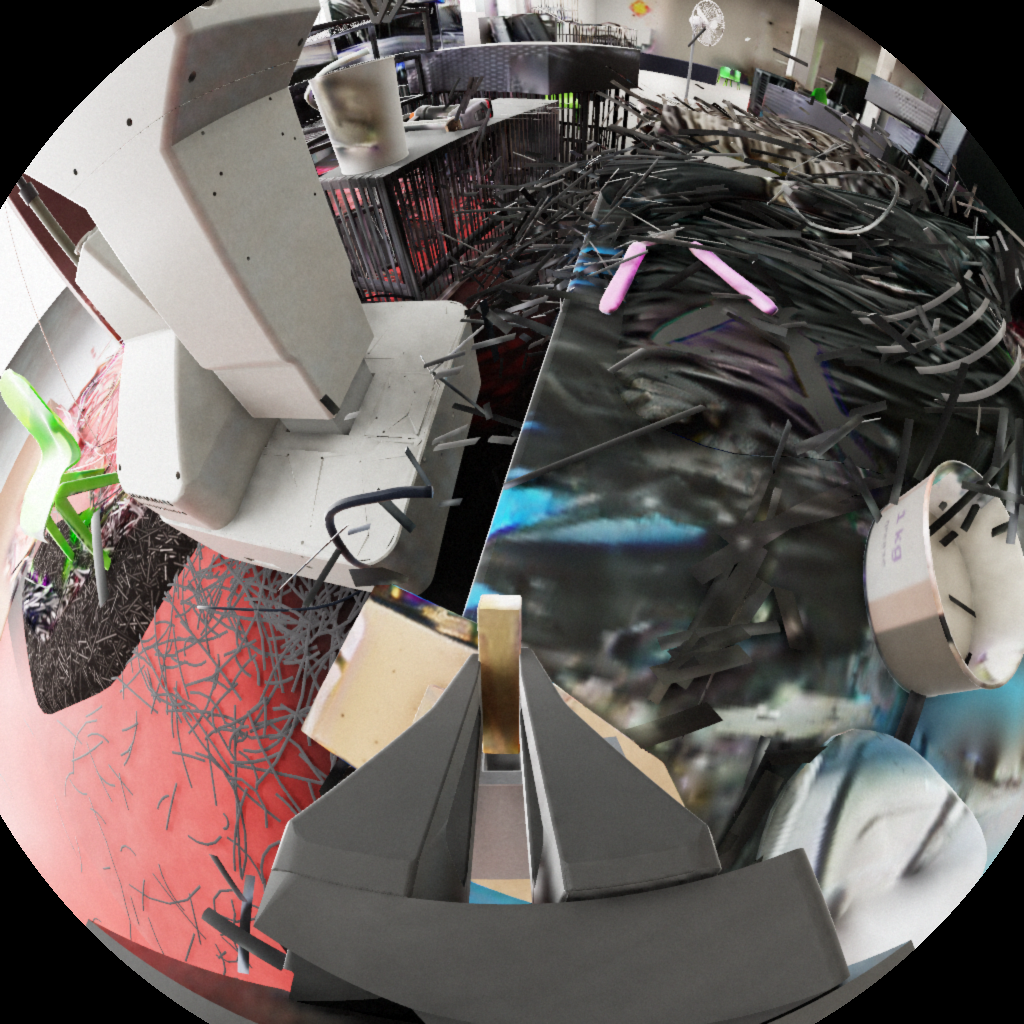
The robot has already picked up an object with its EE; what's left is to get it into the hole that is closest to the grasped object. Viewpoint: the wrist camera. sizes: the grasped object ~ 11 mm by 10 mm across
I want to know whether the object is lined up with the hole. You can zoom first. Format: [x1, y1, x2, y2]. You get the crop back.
[380, 630, 600, 850]
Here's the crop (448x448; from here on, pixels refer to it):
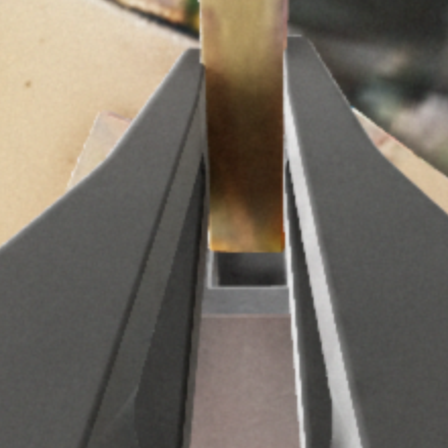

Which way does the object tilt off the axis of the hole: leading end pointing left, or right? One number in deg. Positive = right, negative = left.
-0.4

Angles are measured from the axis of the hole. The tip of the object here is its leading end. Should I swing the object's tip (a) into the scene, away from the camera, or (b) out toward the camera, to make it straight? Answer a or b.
b

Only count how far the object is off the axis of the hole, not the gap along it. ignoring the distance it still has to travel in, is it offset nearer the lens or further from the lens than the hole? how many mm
nearer the lens, 1.6 mm

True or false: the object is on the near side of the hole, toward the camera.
True
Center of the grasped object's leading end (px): (248, 232)
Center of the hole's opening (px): (250, 266)
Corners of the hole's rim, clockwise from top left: (213, 246), (287, 246), (290, 285), (210, 286)
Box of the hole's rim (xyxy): [210, 246, 290, 286]
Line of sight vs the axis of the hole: 52.9 deg
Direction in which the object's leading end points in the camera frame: [0.00, 0.99, 0.14]
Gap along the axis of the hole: 7.9 mm
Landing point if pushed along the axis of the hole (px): (249, 272)
